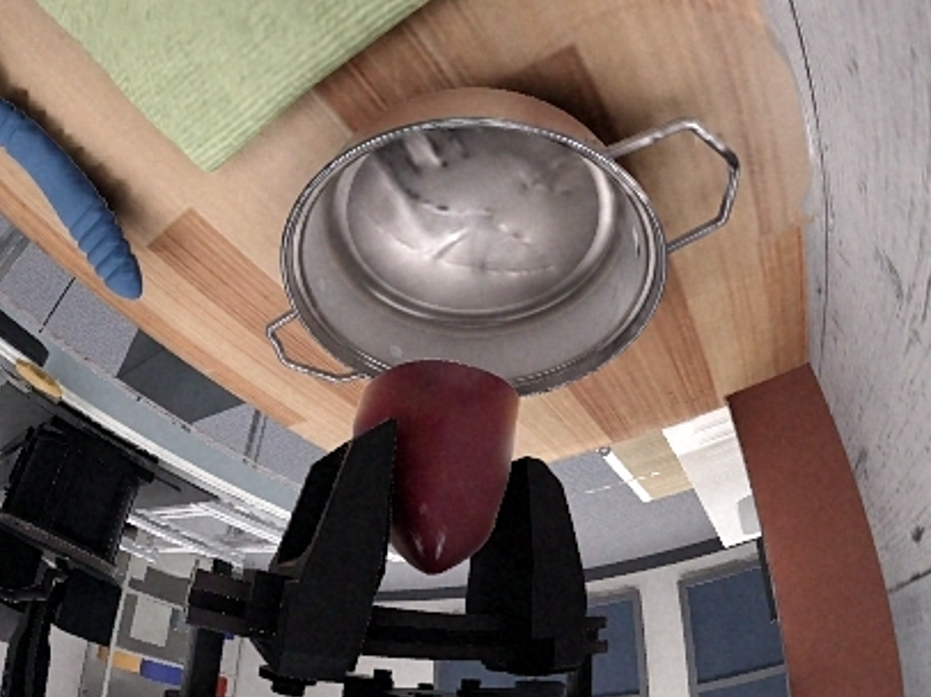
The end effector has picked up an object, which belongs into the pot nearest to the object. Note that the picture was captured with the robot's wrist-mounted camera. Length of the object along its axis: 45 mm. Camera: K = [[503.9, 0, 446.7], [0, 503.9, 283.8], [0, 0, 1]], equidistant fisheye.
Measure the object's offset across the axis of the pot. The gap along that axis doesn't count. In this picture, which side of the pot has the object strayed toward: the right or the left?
It has strayed toward the left.

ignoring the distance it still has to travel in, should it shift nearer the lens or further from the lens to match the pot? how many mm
nearer the lens, 19.9 mm

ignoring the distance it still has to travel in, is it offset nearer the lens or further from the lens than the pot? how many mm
further from the lens, 19.9 mm
